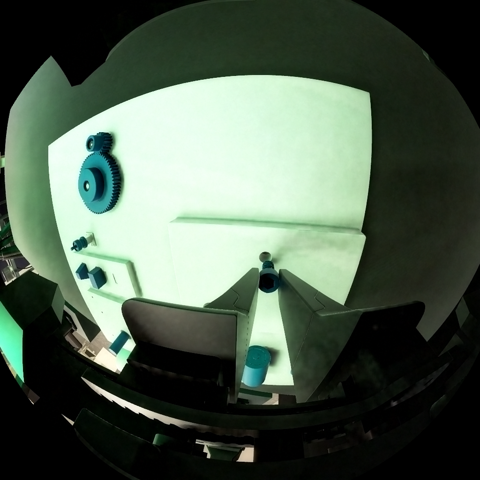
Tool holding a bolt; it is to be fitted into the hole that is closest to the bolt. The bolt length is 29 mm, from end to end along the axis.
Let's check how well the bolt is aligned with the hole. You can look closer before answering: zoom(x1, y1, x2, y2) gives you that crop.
zoom(220, 220, 320, 320)
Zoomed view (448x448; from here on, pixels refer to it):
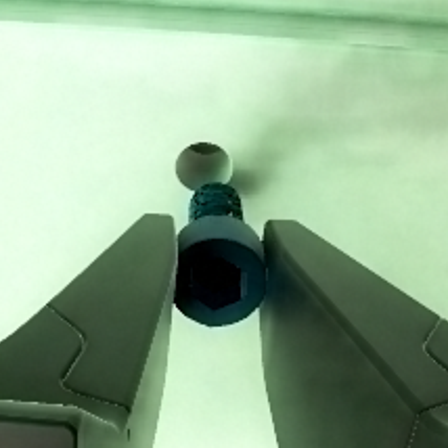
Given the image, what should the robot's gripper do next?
Tilt the bolt's back end 9 deg to the far side, pivoting on its leading end. Shift the bolt 2 mm left and 4 mm to the near side. Then push it straight in.
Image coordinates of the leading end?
[215, 205]
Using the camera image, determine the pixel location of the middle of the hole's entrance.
[203, 168]
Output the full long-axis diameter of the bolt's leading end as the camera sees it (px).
52
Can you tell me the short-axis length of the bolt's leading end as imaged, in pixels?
48
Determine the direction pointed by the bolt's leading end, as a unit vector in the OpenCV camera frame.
[0.14, -0.23, 0.96]
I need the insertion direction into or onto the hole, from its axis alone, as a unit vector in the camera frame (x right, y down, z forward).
[0.15, -0.38, 0.91]
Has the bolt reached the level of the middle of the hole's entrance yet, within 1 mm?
No
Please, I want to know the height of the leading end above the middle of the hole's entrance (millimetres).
4
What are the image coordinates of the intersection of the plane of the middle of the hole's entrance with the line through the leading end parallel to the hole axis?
[215, 192]
